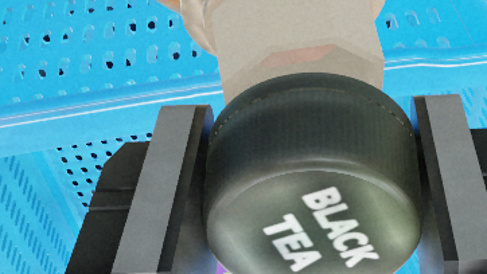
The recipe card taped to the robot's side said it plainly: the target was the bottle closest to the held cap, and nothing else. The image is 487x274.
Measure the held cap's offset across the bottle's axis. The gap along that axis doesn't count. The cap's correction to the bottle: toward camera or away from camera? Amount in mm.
Toward camera, 6.2 mm.
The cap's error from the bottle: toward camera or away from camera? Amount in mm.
Away from camera, 6.2 mm.
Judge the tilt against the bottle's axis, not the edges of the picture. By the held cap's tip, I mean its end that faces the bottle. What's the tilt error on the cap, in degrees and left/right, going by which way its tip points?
7.6° right
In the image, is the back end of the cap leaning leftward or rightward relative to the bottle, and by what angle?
Leftward, 7.6°
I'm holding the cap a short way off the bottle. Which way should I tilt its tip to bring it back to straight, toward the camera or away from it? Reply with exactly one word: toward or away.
toward
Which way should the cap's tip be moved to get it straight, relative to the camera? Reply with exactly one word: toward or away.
toward
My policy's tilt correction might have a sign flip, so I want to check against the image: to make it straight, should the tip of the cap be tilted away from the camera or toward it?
The tip should be tilted toward the camera.
